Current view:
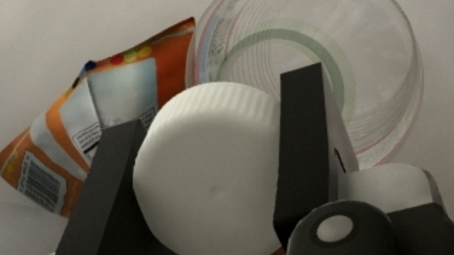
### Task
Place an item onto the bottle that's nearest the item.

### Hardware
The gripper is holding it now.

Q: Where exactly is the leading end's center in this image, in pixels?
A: (226, 159)

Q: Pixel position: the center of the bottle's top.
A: (277, 94)

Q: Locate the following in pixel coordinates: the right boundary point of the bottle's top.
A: (344, 96)

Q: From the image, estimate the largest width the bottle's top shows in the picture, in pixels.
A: 133 px

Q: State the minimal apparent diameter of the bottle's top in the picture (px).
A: 127 px

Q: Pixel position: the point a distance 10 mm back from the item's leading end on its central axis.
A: (218, 188)

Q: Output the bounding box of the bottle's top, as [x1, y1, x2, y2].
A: [214, 28, 344, 159]

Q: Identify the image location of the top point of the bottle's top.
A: (278, 28)

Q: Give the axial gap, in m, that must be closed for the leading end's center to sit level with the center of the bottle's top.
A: Unclear when looking along the axis: roughly 0.030 to 0.047 m. A look from the side would settle it.

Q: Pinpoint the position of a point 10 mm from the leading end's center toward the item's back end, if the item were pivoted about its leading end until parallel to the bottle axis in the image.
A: (211, 172)

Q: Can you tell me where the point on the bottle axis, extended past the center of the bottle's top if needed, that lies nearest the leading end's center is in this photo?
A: (240, 120)

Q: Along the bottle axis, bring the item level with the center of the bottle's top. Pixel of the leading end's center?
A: (266, 125)

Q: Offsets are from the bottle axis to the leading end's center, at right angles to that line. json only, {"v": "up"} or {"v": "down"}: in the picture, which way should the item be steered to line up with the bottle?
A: {"v": "up"}

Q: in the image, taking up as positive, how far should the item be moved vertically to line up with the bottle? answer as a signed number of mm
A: +7 mm

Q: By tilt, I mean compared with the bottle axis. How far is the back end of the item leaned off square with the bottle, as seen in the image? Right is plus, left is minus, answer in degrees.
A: 5.4°

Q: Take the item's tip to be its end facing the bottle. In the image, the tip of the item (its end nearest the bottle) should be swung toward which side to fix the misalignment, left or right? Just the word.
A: right

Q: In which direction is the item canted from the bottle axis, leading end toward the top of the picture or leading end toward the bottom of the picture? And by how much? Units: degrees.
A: Up, 14.9°

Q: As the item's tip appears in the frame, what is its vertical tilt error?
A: Tip tilted up
